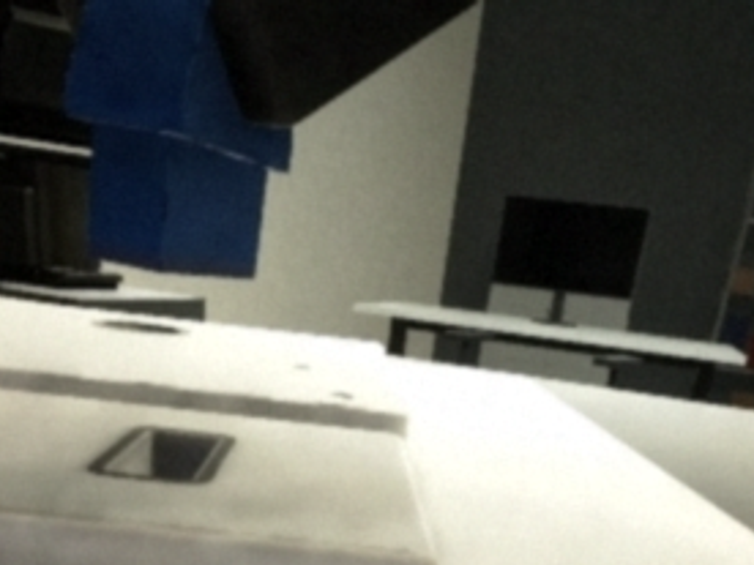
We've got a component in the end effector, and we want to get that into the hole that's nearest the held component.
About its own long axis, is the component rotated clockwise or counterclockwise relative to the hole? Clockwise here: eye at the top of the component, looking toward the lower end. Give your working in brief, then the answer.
Across its lower end, its midline runs from (144, 262) to (212, 276)
Matched to the hole, that would run from (140, 262) to (216, 276)
So it's rolled about 18° clockwise
So: Clockwise
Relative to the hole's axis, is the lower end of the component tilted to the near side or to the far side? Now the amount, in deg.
Far side, 1 degree
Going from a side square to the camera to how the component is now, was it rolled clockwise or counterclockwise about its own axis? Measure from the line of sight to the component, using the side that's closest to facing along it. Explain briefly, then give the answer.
Across its lower end, its midline runs from (144, 262) to (212, 276)
Square to the camera, that would run from (139, 262) to (216, 276)
So it's rolled about 28° clockwise
So: Clockwise
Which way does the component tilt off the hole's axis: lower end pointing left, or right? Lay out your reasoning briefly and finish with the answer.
Lower end at (178, 269)
10 mm back along its center line: (189, 139)
If it were straight, that would be at (182, 138)
The difference has a component of 7.7 px right
At about 12.37 px/mm, that's 7.7 / 12.37 = 0.6 mm
Its top leans asin(0.6 / 10) = 3° that way, so its lower end points left
So: Left
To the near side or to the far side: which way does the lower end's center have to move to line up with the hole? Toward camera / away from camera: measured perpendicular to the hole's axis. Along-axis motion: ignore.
Far side
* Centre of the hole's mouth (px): (168, 452)
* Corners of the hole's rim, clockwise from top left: (105, 469), (151, 429), (220, 437), (190, 479)
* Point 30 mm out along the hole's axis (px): (177, 98)
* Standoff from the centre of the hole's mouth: 16.8 mm
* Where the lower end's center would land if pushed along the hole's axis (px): (173, 460)
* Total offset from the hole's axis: 3.4 mm
